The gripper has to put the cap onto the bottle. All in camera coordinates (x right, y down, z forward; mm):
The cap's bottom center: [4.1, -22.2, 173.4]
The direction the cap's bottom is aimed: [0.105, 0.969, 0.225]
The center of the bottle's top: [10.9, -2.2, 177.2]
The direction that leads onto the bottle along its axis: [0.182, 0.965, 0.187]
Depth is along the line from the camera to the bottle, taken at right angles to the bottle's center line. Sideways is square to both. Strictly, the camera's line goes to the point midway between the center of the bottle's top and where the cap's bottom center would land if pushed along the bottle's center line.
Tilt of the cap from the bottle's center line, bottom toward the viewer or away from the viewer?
Away
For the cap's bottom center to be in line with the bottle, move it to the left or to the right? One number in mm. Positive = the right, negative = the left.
3.0
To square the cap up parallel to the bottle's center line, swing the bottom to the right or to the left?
Right
